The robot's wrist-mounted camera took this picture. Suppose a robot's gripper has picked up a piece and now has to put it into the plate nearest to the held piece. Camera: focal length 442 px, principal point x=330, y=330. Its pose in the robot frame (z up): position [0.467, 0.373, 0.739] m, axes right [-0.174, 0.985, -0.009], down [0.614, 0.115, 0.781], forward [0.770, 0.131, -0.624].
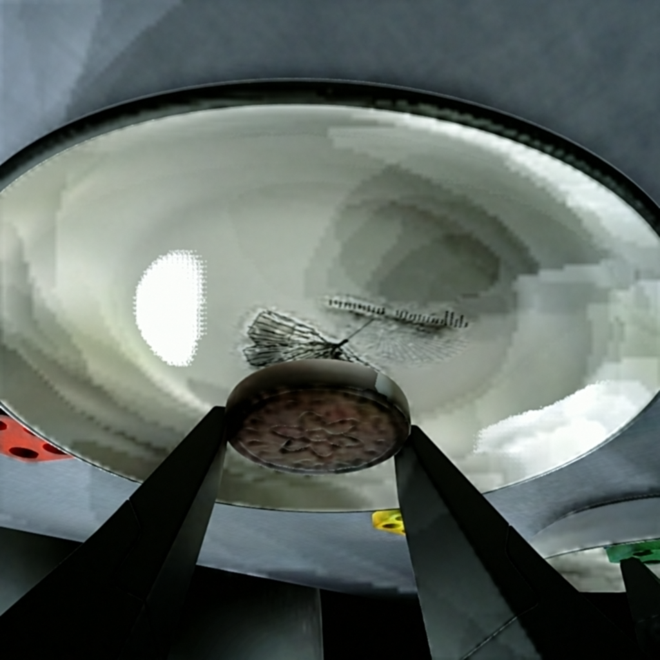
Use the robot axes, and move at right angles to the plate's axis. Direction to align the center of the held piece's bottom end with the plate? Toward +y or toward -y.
+y
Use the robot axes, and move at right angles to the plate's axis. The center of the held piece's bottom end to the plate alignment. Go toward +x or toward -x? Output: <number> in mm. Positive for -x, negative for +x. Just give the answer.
-9.2
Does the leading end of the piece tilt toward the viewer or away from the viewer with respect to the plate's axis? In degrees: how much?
Away, 4 deg
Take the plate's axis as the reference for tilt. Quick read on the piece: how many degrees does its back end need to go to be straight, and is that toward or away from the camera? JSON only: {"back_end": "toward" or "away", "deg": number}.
{"back_end": "away", "deg": 4}
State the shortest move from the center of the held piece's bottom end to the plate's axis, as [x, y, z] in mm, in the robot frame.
[9.2, 2.1, 0.0]
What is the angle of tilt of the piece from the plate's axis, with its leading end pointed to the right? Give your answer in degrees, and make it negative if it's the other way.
-1
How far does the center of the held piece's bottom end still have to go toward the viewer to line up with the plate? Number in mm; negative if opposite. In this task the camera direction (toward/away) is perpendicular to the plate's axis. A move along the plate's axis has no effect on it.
-9.5
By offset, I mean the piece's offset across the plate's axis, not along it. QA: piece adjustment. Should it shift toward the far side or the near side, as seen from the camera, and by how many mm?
Far side, 9.5 mm
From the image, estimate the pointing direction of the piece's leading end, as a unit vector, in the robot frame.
[0.07, 0.00, -1.00]
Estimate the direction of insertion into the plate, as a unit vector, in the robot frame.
[0.00, 0.00, -1.00]
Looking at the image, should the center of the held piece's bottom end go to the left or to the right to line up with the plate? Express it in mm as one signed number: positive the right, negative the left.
0.7
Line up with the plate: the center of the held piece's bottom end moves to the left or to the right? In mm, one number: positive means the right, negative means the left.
0.7
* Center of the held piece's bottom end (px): x=317, y=410
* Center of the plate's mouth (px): x=320, y=417
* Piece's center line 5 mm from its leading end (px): x=317, y=427
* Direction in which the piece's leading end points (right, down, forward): [0.00, -0.73, 0.68]
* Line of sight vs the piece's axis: 58 deg
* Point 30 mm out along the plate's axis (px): x=317, y=531
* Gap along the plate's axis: 2.9 mm
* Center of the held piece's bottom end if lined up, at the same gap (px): x=319, y=427
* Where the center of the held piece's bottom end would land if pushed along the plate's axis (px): x=317, y=401
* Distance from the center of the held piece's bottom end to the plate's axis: 9.5 mm
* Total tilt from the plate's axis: 4 deg
